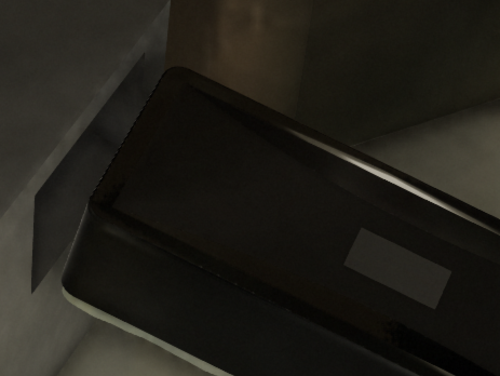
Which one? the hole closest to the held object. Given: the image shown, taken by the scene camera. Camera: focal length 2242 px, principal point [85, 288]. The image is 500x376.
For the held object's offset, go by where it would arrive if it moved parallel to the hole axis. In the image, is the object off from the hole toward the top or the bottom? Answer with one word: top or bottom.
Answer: top
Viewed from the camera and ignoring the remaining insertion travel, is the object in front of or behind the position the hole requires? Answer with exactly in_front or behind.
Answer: in_front
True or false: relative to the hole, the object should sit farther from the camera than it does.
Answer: True
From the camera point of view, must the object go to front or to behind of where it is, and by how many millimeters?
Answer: To behind, 3.5 mm
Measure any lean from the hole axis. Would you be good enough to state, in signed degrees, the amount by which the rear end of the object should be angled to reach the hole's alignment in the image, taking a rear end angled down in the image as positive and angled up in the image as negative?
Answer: -3°
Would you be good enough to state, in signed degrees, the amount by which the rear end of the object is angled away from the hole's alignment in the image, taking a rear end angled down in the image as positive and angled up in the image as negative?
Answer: +3°
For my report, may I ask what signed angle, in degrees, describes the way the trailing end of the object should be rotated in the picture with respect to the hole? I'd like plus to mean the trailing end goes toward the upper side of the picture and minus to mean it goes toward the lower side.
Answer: +3°
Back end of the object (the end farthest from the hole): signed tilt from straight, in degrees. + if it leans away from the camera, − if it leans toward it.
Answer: 11°
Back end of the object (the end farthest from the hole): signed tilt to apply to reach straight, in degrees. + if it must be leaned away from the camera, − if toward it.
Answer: -11°
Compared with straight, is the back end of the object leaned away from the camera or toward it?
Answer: Away from the camera
